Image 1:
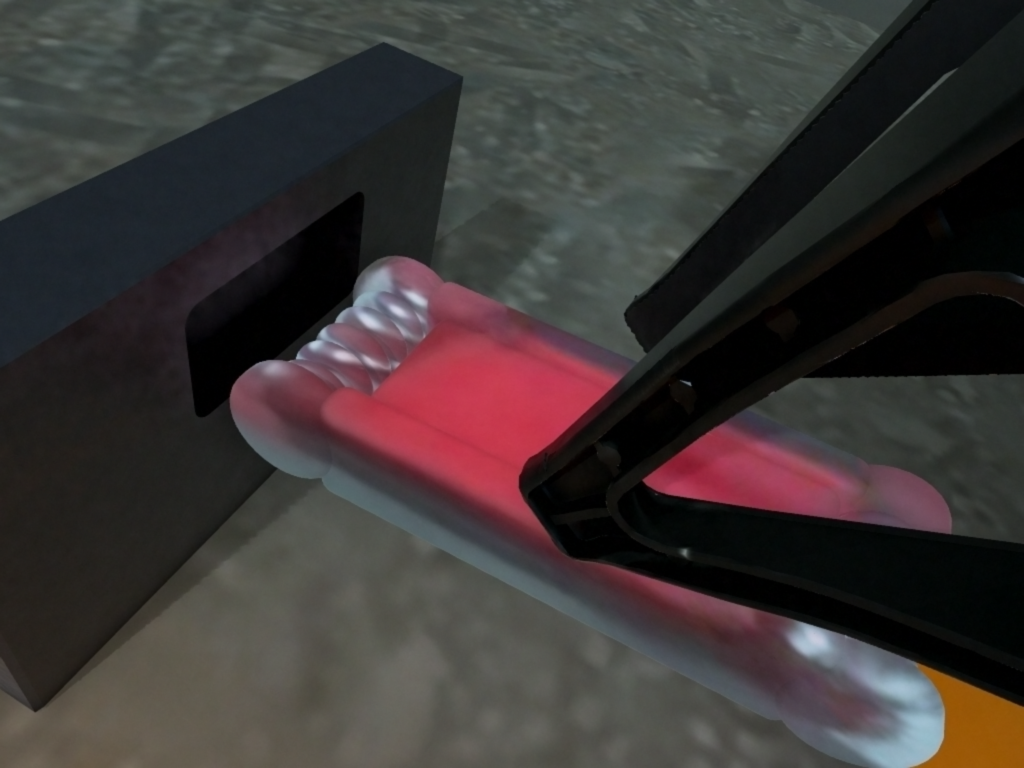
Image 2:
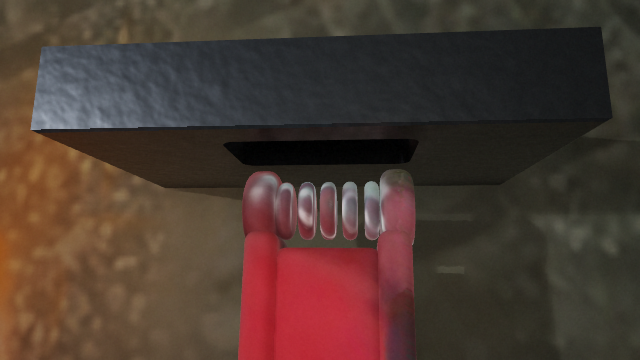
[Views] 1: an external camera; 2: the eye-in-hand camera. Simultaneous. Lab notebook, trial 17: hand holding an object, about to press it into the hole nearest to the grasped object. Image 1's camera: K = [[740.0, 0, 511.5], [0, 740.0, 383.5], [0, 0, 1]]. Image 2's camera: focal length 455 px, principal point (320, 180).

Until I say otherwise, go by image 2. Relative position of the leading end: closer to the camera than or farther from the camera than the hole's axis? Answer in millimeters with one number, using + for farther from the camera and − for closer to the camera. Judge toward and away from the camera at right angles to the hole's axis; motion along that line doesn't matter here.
8.1

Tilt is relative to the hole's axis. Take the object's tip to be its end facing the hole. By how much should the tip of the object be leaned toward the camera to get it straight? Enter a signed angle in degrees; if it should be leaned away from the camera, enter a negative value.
4°

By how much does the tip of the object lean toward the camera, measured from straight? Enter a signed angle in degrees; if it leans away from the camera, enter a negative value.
-4°

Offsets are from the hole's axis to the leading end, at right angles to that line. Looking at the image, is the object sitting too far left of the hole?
No

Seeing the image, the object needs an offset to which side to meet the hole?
The left

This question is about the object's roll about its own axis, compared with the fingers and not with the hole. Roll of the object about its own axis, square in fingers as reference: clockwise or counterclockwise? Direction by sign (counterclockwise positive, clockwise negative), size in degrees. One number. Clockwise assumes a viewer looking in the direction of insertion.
4

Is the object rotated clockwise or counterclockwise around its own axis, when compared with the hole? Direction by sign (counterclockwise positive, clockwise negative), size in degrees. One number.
1
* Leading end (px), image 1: (303, 336)
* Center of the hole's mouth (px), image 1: (286, 298)
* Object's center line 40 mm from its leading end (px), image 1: (502, 430)
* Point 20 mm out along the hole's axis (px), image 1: (386, 350)
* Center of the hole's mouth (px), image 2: (322, 153)
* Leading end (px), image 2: (330, 171)
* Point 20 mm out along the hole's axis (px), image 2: (322, 234)
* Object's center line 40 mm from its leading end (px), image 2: (328, 331)
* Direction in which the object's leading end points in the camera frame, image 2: [0.01, -0.97, 0.26]
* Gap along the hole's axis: 2.8 mm
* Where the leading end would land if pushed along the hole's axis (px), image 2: (330, 161)
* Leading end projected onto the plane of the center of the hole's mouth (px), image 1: (291, 329)

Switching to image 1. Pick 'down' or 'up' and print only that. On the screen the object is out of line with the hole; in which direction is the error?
down
